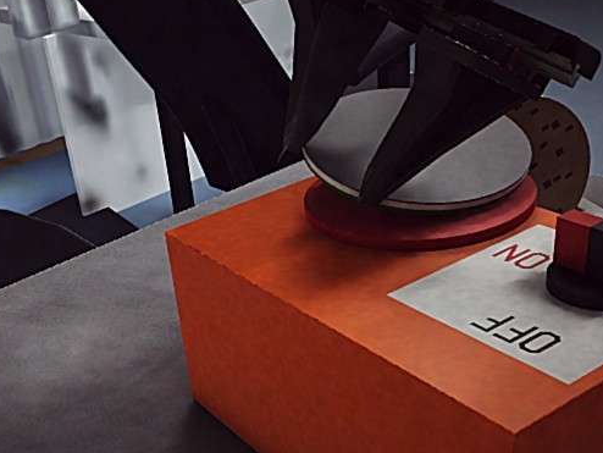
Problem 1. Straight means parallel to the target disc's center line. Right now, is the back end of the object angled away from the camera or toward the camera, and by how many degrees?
Toward the camera, 10 degrees

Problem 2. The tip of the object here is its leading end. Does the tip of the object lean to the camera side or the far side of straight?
It leans to the far side, by 10°.

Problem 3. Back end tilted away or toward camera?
toward

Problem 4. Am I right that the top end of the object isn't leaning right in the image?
No

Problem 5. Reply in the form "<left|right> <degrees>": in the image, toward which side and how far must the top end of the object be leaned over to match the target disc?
left 9

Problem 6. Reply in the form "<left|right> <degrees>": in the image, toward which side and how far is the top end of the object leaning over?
right 9

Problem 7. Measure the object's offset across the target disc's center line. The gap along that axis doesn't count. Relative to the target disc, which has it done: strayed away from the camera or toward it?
away

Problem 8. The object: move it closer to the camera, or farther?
Closer

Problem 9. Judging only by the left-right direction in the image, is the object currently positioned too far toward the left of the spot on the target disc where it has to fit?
Yes

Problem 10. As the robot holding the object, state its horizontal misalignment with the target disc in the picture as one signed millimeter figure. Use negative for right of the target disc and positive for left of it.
+2 mm

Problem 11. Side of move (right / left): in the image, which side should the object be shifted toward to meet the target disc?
Right
